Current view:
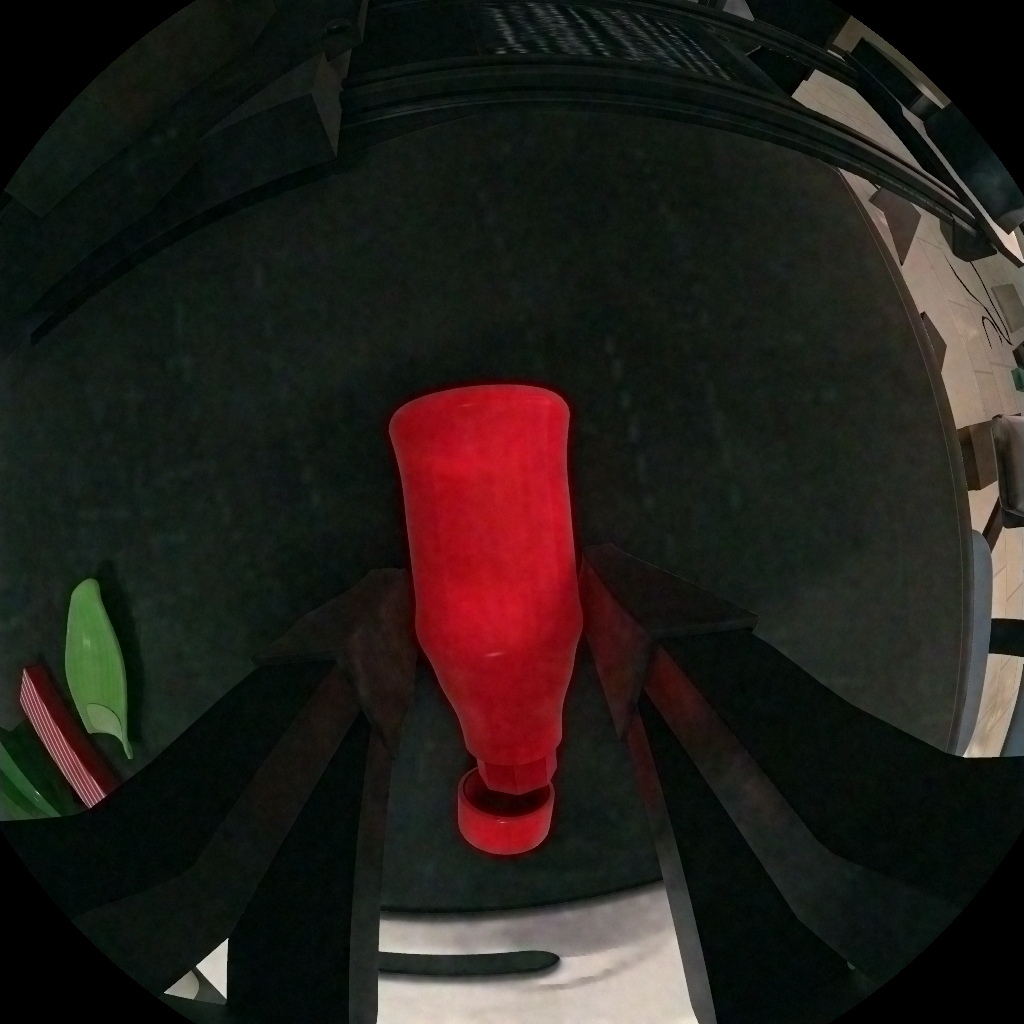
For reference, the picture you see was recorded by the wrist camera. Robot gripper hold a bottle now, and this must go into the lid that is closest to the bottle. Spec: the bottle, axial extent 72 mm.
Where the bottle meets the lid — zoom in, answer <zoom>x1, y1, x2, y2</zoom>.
<zoom>390, 450, 810, 870</zoom>
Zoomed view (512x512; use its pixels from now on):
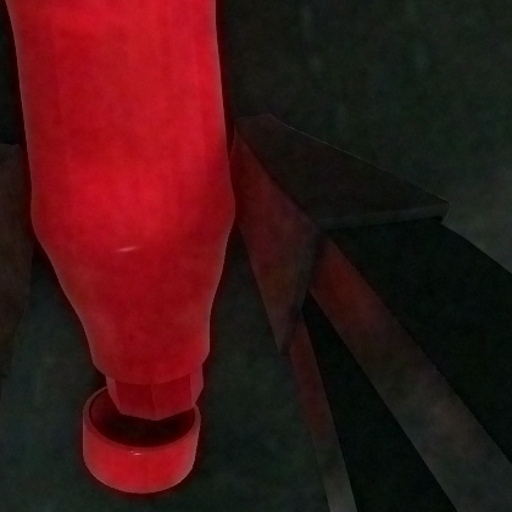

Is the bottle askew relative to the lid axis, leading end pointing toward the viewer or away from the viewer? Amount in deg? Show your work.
If it were straight, the bottle would be seen about 51° from end-on
It's seen about 51° from end-on
Its tail end leans 51 - 51 = 0°
Final answer: 0°

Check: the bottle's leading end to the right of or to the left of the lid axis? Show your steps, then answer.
Leading end at [156, 390], lid at [141, 412]
Gap along the axis ≈ 5.2 mm
Pushed straight in, it lands at [154, 413]
Its miss has a component of 12.2 px to the right
Scale that way ≈ 5.83 px/mm
Offset = 12.2 / 5.83 = 2.1 mm
Final answer: Right

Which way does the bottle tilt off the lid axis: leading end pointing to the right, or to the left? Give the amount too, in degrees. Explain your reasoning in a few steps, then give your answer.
Leading end at [156, 390]
50 mm back along its center line: [122, 96]
If it were straight, that would be at [177, 95]
The difference has a component of 55.1 px to the left
At about 7.2 px/mm, that's 55.1 / 7.2 = 7.7 mm
Its tail end leans asin(7.7 / 50) = 9° that way, so its leading end points to the right
Final answer: Right, 9°
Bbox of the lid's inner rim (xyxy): [92, 383, 192, 445]
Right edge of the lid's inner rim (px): [192, 414]
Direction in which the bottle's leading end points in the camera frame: [0.10, 0.99, 0.06]
